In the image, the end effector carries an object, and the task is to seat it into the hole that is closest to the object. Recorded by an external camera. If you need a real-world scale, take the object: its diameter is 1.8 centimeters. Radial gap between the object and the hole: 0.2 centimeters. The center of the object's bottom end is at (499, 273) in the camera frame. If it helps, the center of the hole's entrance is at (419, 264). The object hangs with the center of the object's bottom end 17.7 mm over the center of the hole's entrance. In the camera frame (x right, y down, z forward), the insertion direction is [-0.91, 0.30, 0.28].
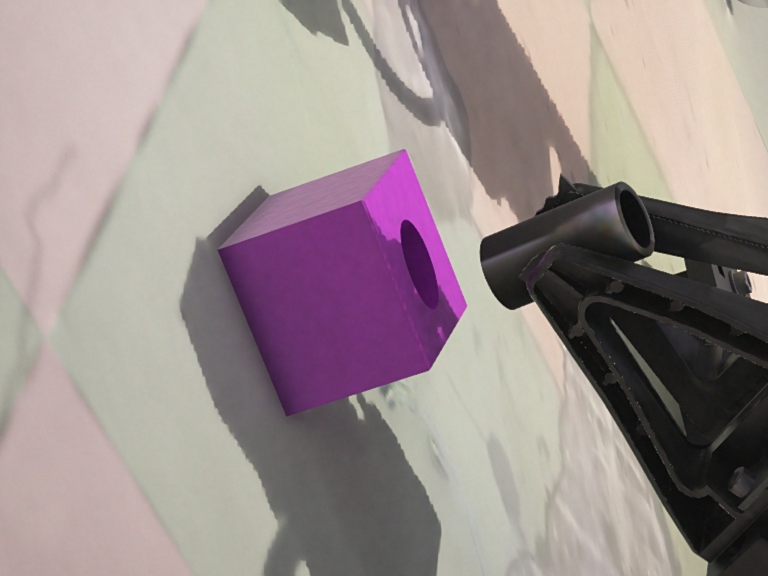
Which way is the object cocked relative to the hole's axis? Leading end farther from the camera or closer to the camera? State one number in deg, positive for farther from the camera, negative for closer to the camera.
9

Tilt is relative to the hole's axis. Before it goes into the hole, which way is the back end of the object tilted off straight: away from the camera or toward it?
The back end is tilted 9° toward the camera.

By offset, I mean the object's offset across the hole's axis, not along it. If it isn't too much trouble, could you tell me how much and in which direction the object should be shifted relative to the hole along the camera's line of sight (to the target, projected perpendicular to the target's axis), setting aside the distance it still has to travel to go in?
1.7 mm away from the camera

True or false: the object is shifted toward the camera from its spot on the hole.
True

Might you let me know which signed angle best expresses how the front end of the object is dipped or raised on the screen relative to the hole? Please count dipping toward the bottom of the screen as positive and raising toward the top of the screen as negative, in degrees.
+3°

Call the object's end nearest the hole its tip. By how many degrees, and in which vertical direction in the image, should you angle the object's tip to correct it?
3° up

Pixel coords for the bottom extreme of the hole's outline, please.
(434, 309)

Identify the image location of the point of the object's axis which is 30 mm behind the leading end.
(613, 227)

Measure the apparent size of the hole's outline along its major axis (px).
95 px

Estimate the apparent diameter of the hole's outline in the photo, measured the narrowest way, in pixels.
25 px

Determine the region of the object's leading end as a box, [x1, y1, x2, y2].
[478, 236, 519, 310]

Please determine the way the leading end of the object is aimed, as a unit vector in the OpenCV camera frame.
[-0.84, 0.34, 0.43]

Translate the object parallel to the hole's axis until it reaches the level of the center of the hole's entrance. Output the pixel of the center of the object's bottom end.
(428, 297)

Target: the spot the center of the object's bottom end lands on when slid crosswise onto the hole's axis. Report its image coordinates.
(490, 241)

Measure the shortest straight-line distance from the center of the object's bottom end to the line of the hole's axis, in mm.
7.9 mm
